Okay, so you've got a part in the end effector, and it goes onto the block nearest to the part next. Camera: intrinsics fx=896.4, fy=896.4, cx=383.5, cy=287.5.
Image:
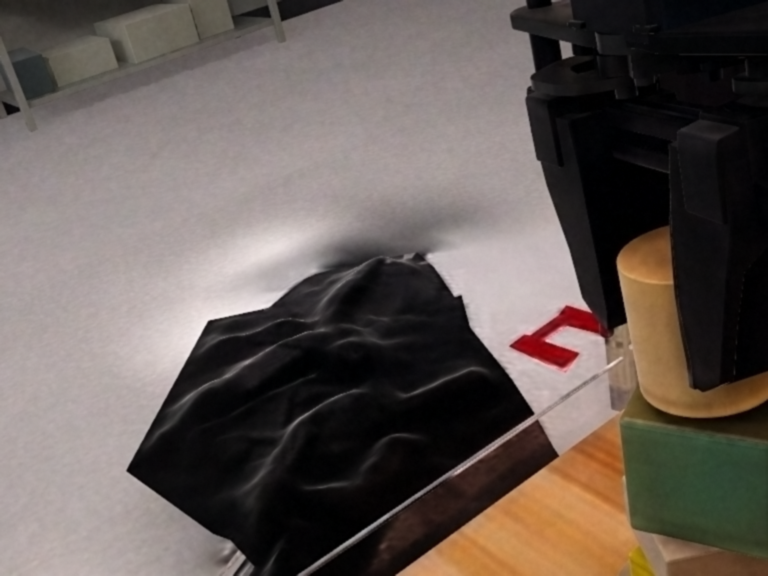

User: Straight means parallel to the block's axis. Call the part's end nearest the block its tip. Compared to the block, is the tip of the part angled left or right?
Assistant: Right.

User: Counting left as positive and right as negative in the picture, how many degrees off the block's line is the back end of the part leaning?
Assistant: 5°

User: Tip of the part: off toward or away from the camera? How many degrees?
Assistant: Toward, 3°

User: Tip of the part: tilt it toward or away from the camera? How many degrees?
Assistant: Away, 3°
